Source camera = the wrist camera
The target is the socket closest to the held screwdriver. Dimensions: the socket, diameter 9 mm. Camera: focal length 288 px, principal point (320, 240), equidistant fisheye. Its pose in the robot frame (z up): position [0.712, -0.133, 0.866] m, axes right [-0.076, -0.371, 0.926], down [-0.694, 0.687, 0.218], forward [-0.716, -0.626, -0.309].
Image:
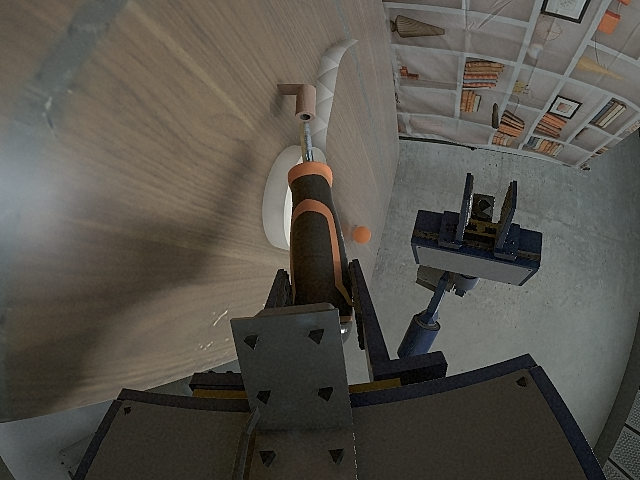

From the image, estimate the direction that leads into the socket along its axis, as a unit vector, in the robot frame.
[0.57, -0.78, -0.26]
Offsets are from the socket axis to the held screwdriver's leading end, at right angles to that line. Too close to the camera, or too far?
Too close.
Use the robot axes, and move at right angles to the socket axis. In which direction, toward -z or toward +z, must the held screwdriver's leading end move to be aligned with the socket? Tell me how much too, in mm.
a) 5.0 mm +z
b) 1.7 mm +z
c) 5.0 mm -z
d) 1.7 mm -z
d
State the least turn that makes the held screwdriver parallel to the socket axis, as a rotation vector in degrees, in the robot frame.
[-6, -7, 9]
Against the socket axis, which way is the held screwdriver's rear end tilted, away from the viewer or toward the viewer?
Toward
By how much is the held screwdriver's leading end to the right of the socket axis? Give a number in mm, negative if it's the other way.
-0.5
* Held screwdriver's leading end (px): (304, 124)
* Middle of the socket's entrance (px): (305, 117)
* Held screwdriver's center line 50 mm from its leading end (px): (309, 174)
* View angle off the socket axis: 56°
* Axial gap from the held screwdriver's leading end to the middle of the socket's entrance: 12.2 mm
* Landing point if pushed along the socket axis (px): (304, 112)
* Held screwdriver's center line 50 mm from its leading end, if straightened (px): (302, 180)
